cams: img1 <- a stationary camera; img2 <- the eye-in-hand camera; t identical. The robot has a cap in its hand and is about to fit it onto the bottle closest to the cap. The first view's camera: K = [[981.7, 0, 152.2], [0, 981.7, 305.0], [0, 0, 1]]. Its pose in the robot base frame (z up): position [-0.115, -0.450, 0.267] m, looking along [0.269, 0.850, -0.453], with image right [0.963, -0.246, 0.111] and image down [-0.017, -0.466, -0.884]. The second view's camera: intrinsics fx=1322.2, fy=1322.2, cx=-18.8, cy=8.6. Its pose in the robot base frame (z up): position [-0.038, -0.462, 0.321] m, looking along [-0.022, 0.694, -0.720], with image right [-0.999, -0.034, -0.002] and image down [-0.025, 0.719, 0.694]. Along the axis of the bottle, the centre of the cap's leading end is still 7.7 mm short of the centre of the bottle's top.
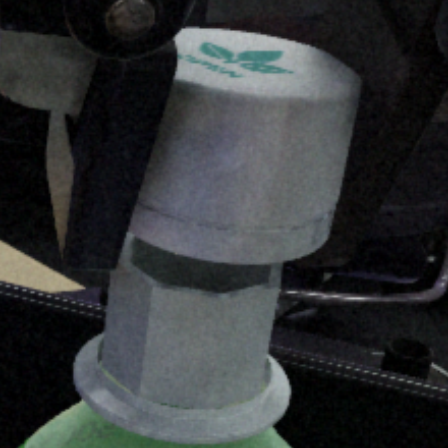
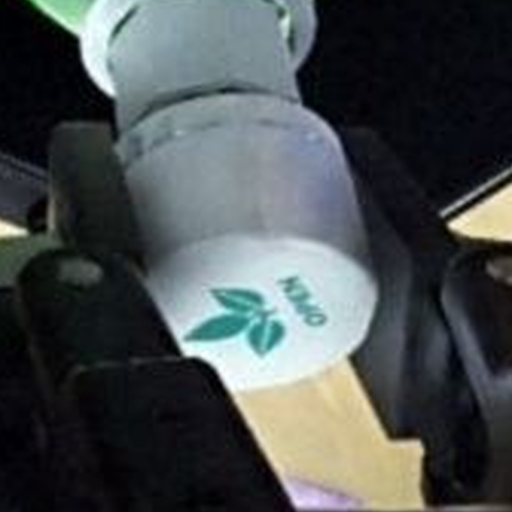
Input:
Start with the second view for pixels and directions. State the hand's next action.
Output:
Shift the cap 2.9 mm to the far side. Then slide it straight on.
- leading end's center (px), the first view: [219, 214]
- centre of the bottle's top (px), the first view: [199, 257]
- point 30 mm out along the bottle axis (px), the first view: [231, 38]
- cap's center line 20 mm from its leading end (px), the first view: [242, 64]
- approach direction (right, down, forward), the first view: [-0.11, 0.88, 0.45]
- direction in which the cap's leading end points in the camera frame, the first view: [-0.11, 0.87, 0.49]
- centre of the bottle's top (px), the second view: [215, 143]
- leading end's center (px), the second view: [219, 176]
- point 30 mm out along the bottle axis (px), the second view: [248, 350]
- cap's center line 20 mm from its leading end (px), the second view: [245, 314]
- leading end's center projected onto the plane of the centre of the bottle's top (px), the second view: [212, 128]
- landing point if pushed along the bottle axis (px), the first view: [211, 266]
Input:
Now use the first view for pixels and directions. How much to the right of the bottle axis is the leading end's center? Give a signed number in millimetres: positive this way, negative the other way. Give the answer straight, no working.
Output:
1.7
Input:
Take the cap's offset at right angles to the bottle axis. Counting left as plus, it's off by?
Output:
-1.7 mm
